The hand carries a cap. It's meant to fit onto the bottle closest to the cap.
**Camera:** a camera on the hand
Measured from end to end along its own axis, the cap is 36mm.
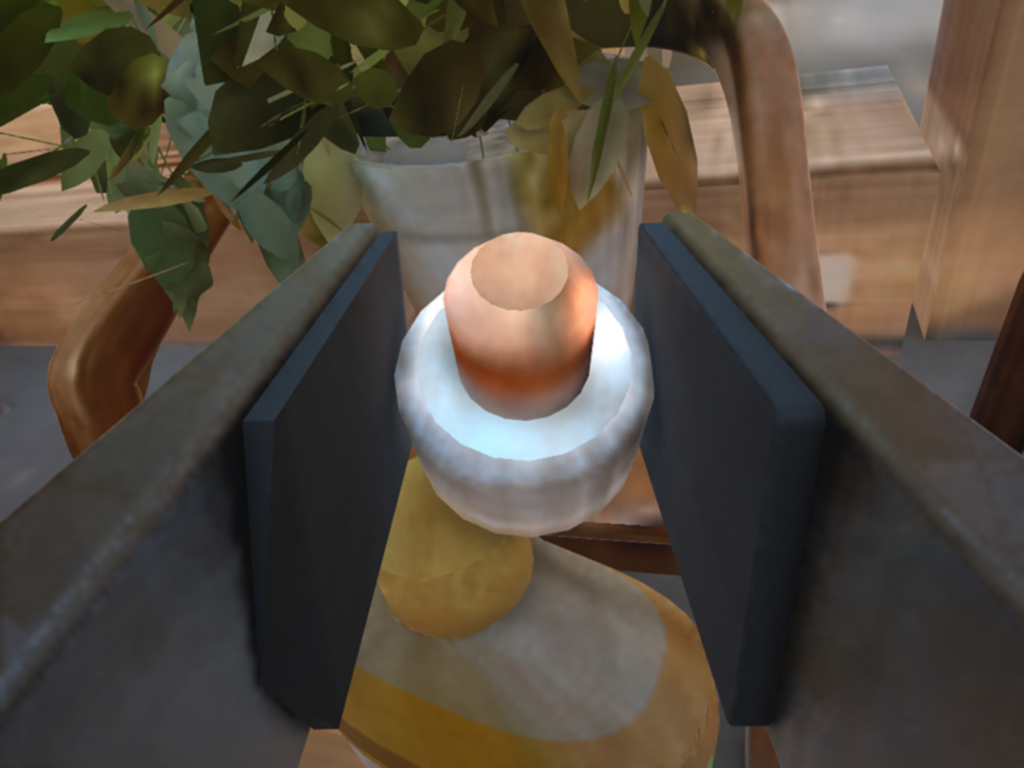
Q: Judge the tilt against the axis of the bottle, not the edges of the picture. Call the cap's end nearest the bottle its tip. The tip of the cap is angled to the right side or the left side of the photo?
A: It is angled to the left side.

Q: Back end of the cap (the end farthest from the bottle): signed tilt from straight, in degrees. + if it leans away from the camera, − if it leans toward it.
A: -23.8°

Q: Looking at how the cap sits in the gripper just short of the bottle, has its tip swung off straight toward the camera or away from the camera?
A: Its tip has swung 23.8° away from the camera.
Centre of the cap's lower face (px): x=526, y=428
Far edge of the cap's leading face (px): x=497, y=339
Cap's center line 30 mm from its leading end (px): x=521, y=306
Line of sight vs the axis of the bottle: 43.7 deg
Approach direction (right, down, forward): [0.17, 0.76, 0.62]
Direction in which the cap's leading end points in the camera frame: [0.04, 0.47, 0.88]
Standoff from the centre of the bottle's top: 11.6 mm
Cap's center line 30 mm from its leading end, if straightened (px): x=484, y=237
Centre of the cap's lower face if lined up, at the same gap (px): x=416, y=454
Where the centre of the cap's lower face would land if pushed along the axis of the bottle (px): x=539, y=484
